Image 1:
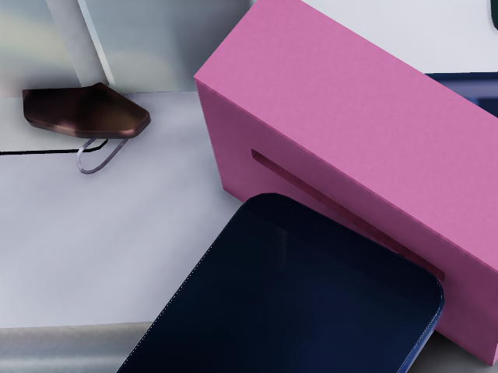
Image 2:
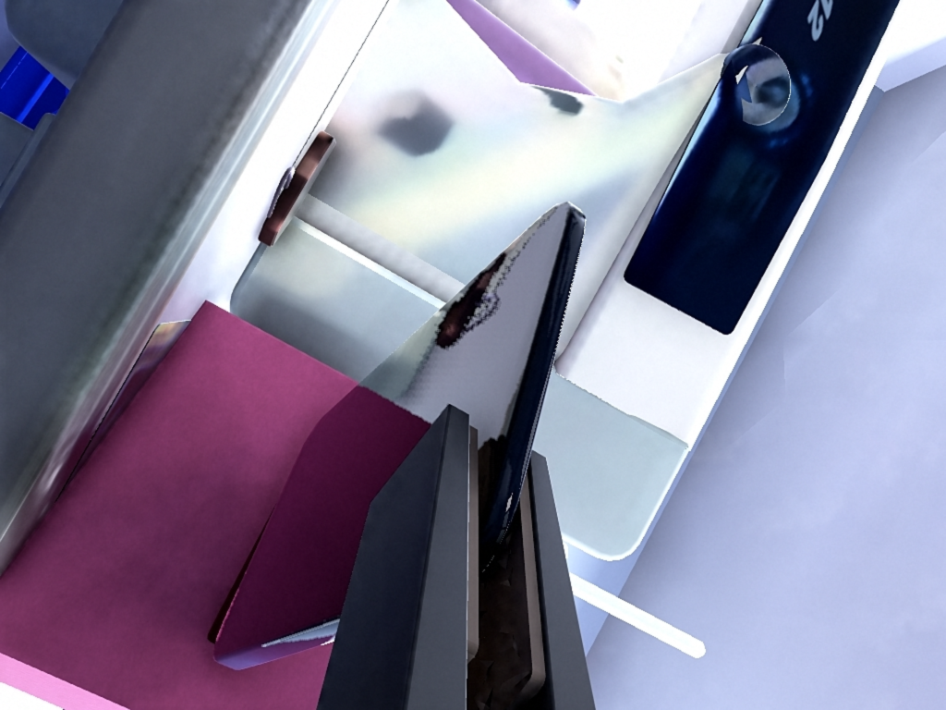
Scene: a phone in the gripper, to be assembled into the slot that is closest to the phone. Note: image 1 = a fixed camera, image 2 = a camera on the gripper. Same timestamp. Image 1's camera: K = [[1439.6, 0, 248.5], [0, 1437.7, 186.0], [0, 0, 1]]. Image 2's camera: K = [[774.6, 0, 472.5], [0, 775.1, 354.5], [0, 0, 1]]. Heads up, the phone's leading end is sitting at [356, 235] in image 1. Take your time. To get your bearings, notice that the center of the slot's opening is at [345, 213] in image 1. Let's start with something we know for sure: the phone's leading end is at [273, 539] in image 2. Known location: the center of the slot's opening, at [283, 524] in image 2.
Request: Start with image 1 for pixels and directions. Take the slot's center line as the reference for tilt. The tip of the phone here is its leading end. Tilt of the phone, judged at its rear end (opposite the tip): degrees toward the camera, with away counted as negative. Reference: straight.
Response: 7°
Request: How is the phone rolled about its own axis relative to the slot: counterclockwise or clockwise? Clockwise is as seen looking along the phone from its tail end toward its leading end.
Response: Counterclockwise
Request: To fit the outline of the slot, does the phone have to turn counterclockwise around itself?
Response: No
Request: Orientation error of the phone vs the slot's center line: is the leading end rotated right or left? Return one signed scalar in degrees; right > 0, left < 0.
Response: -2
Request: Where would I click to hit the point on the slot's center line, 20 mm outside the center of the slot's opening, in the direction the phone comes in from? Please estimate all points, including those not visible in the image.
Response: [313, 255]
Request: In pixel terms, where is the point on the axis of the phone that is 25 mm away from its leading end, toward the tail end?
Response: [319, 288]
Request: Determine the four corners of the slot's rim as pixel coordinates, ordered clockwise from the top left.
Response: [250, 146], [445, 272], [444, 282], [252, 158]
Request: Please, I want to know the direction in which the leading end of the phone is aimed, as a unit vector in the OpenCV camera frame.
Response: [0.55, -0.74, 0.39]
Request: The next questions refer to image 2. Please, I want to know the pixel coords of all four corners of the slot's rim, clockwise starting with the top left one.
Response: [320, 418], [346, 432], [236, 654], [204, 639]
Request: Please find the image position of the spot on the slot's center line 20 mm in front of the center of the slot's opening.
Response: [298, 503]
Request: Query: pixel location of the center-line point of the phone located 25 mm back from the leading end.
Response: [298, 521]
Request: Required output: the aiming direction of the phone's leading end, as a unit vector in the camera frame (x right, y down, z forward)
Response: [-0.50, 0.40, 0.77]
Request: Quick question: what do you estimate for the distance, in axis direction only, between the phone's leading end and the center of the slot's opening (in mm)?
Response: 4.6 mm
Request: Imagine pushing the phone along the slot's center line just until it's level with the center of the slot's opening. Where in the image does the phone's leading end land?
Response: [270, 543]
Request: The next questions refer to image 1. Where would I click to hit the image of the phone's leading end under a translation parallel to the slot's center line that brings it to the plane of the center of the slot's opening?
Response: [363, 226]
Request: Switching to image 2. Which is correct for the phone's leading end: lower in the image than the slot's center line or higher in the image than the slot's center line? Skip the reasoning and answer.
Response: Lower
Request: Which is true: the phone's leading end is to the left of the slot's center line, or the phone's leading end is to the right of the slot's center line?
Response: Left
